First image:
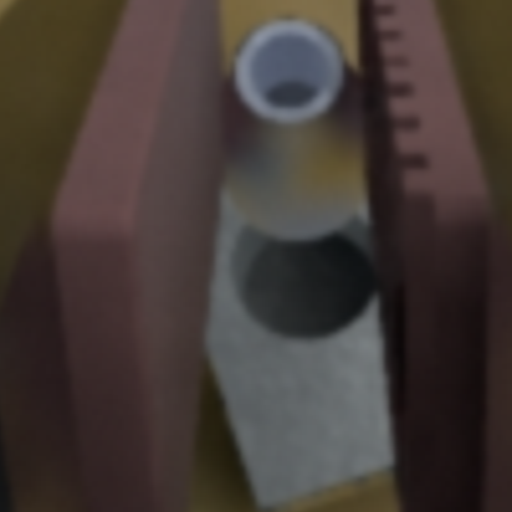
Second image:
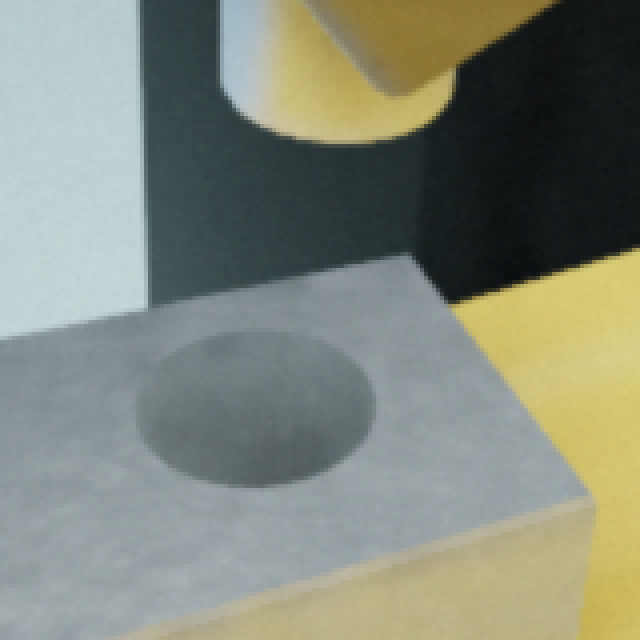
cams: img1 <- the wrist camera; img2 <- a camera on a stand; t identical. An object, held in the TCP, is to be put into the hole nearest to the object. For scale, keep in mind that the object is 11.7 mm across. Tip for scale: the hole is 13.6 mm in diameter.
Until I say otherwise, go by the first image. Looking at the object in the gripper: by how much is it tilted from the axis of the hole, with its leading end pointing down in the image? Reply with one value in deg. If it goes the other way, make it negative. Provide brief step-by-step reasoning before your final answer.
Leading end at (298, 168)
20 mm back along its center line: (291, 93)
If it were straight, that would be at (285, 95)
The difference has a component of 1.1 px up in the image
At about 14.45 px/mm, that's 1.1 / 14.45 = 0.1 mm
Its top leans asin(0.1 / 20) = 0° that way
So: 0

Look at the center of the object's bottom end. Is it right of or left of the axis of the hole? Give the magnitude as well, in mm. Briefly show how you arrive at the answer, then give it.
Leading end at (298, 168), hole at (305, 265)
Gap along the axis ≈ 20.5 mm
Pushed straight in, it lands at (306, 223)
Its miss has a component of 1.1 px right
Scale that way ≈ 10.92 px/mm
Offset = 1.1 / 10.92 = 0.1 mm
So: 0.1 mm right

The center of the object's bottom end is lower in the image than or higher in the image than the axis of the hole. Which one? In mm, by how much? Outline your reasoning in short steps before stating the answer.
Leading end at (298, 168), hole at (305, 265)
Gap along the axis ≈ 20.5 mm
Pushed straight in, it lands at (306, 223)
Its miss has a component of 42.2 px up in the image
Scale that way ≈ 10.71 px/mm
Offset = 42.2 / 10.71 = 3.9 mm
So: 3.9 mm higher

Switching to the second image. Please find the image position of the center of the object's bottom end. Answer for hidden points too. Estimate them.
(337, 86)

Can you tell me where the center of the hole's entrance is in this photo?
(256, 403)

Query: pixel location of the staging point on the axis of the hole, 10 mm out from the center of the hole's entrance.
(258, 257)

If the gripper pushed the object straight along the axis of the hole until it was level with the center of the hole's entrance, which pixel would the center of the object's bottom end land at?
(325, 402)

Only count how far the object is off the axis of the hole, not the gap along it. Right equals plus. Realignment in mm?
-3.9 mm

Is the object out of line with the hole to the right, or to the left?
right
